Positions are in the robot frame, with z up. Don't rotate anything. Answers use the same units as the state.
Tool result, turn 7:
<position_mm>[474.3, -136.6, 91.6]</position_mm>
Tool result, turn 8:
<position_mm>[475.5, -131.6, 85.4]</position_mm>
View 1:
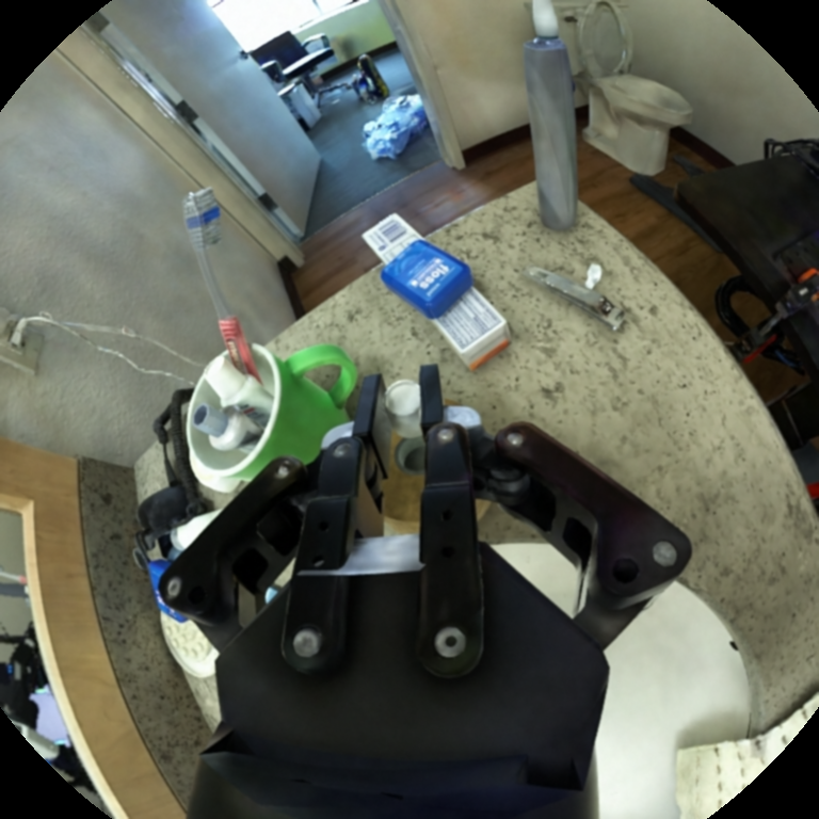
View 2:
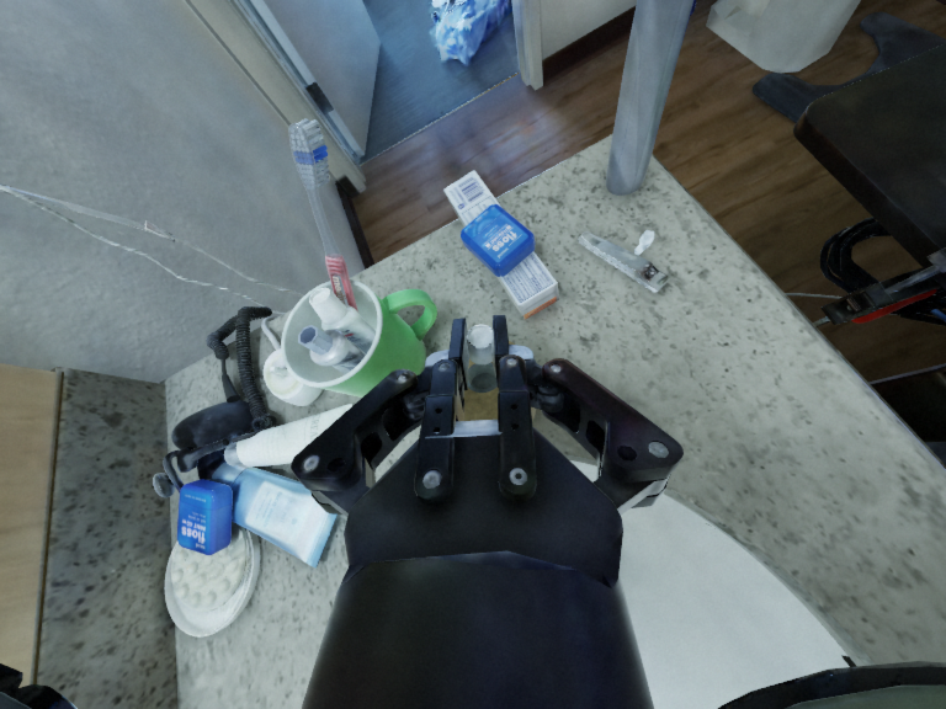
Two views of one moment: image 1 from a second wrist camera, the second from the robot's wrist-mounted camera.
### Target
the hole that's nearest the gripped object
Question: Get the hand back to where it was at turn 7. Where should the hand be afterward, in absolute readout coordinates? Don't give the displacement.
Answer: [474.3, -136.6, 91.6]
